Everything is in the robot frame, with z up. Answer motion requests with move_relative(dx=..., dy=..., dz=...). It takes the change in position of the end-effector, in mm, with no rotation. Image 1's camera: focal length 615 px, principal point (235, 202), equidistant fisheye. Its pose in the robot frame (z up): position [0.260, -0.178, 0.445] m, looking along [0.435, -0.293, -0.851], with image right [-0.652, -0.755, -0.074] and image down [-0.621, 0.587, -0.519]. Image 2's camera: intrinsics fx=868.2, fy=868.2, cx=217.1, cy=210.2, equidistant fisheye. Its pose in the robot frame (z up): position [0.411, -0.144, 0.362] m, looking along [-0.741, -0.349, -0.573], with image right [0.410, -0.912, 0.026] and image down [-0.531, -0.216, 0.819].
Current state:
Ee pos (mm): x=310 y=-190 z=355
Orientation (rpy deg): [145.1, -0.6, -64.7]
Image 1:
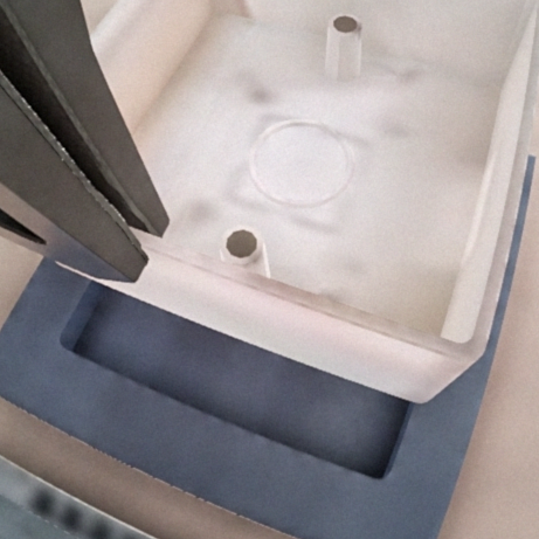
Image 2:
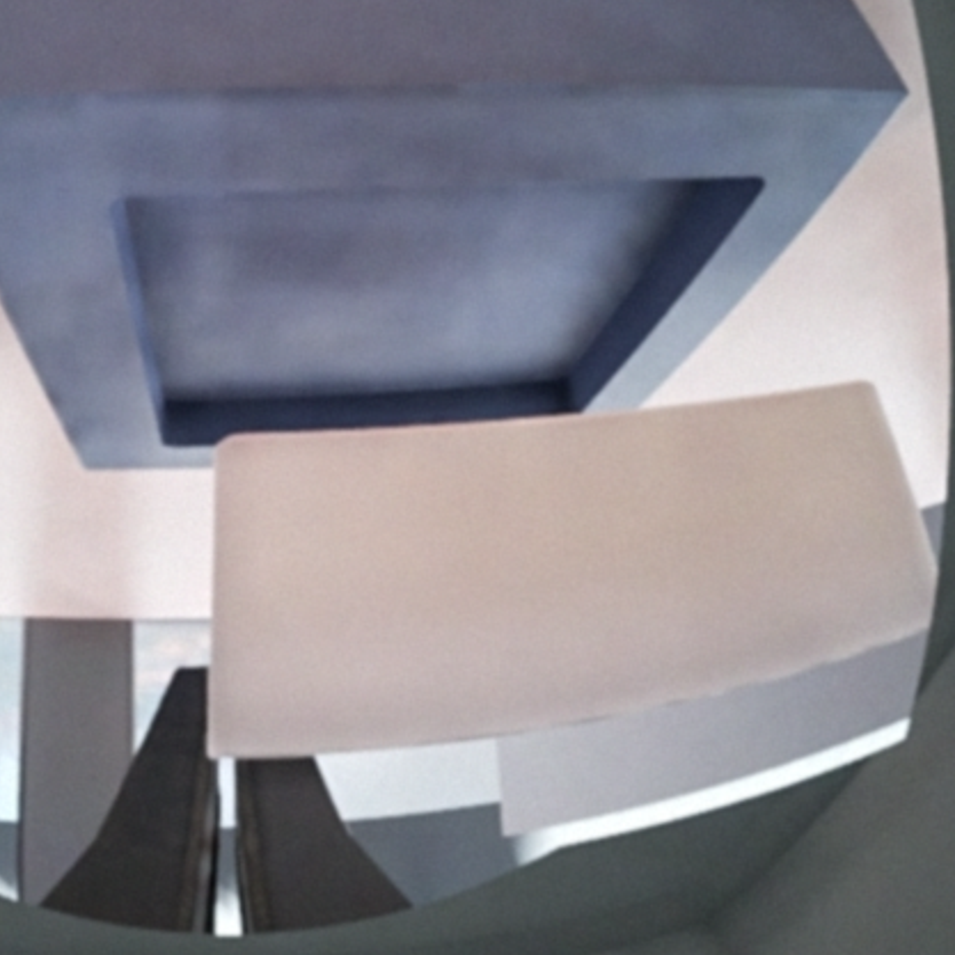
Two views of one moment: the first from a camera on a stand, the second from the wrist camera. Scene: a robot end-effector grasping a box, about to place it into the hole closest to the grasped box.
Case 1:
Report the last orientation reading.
[145.1, -0.6, -64.7]
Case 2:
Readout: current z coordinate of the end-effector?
355 mm
